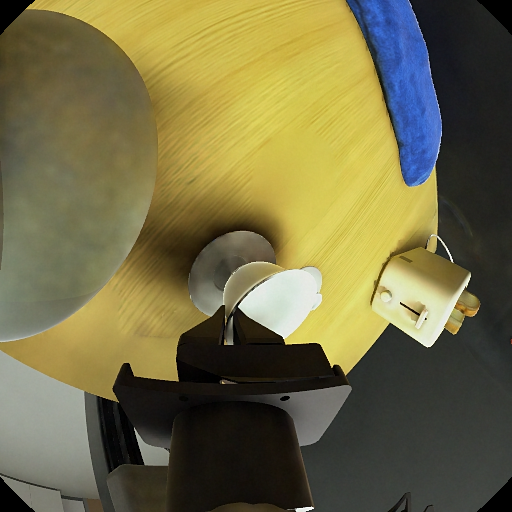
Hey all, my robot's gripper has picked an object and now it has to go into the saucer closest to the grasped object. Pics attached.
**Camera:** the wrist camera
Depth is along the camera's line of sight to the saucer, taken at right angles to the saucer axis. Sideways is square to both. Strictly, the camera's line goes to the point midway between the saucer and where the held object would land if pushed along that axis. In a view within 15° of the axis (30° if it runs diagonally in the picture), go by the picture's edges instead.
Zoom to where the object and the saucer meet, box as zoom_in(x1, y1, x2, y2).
zoom_in(140, 200, 330, 390)
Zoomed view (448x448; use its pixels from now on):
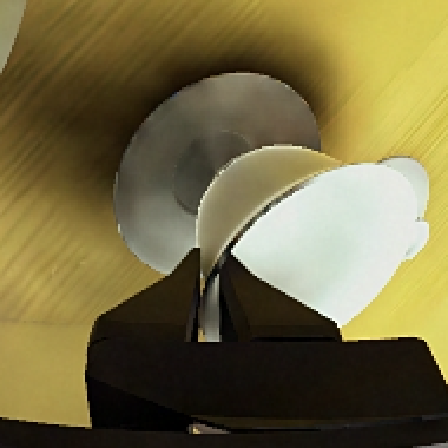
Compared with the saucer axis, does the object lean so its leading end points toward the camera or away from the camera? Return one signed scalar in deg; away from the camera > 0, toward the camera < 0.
-4.9
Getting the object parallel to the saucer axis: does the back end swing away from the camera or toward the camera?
Toward
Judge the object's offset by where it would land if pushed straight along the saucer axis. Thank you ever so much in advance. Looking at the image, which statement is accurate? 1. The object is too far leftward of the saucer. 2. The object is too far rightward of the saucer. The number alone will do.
2
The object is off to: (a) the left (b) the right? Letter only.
b
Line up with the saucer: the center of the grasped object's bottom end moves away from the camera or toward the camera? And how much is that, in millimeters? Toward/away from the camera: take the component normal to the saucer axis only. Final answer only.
Toward, 7 mm
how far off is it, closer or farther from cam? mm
farther, 7 mm
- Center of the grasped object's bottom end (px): [246, 188]
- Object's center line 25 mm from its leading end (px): [278, 226]
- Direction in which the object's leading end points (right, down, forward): [-0.50, -0.48, 0.72]
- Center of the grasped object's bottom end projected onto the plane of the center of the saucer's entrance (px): [243, 185]
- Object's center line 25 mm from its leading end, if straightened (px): [278, 220]
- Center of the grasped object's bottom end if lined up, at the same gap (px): [229, 187]
